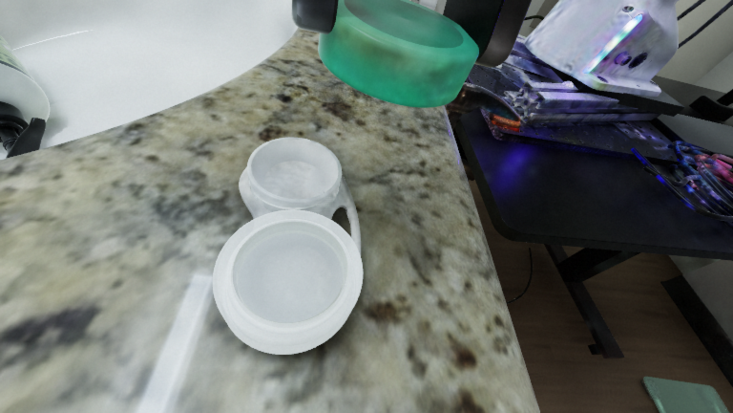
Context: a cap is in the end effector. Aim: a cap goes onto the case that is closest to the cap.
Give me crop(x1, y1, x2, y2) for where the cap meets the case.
crop(130, 0, 510, 380)
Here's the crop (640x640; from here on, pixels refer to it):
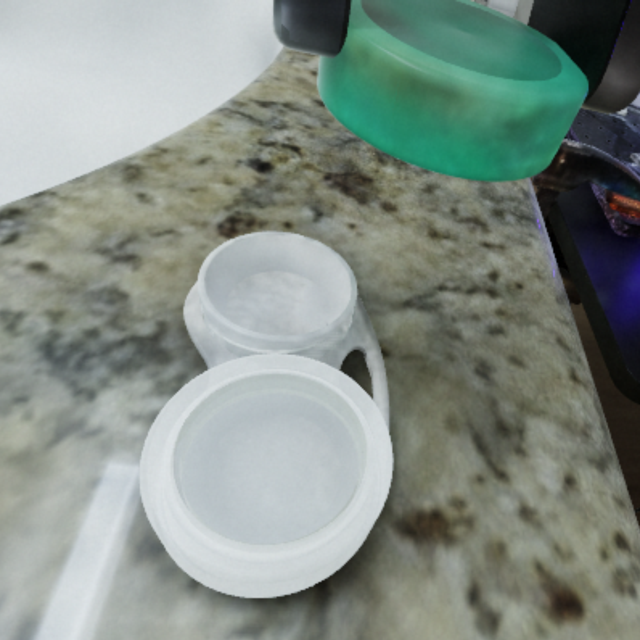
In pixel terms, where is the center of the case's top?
x=281, y=280
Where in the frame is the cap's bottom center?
x=439, y=112
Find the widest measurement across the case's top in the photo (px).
161 px
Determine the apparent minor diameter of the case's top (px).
110 px
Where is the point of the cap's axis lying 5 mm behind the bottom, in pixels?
x=452, y=70
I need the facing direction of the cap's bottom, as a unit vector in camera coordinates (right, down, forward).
[-0.24, 0.62, 0.75]
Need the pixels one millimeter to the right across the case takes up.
5.9
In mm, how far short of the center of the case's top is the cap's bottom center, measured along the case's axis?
33.0 mm
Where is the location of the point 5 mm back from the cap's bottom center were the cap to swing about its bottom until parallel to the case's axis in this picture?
x=451, y=69
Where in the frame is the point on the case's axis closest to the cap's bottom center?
x=288, y=79
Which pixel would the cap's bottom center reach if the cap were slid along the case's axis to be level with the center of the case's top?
x=387, y=295
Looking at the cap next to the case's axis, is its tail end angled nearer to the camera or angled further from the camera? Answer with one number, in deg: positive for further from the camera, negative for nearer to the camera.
1
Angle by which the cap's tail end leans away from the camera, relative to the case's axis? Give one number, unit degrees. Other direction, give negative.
1
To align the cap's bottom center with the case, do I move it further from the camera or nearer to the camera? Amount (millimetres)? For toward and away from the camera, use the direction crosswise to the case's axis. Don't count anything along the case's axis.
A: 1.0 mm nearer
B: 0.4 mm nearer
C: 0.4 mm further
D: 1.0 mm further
A
